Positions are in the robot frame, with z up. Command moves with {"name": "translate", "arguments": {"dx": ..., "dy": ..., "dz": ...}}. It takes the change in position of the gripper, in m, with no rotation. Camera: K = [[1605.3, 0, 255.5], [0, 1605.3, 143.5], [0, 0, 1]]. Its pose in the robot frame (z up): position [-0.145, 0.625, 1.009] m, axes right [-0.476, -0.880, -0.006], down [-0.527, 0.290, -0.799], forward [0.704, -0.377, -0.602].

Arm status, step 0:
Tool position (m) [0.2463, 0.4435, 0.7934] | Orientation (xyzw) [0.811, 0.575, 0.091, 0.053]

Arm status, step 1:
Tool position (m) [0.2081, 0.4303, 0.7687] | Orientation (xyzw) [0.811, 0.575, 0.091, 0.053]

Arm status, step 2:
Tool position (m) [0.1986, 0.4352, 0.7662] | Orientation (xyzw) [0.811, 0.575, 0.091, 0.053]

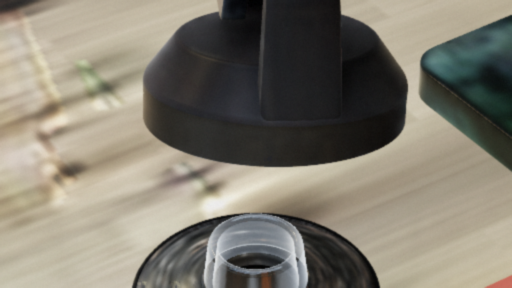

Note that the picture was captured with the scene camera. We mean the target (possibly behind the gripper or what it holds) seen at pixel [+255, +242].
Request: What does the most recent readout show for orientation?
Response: [0.811, 0.575, 0.091, 0.053]
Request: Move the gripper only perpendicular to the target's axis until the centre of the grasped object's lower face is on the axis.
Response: {"name": "translate", "arguments": {"dx": -0.0131, "dy": 0.0136, "dz": 0.0000}}
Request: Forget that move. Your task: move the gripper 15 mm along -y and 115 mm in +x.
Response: {"name": "translate", "arguments": {"dx": 0.1150, "dy": -0.0150, "dz": 0.0000}}
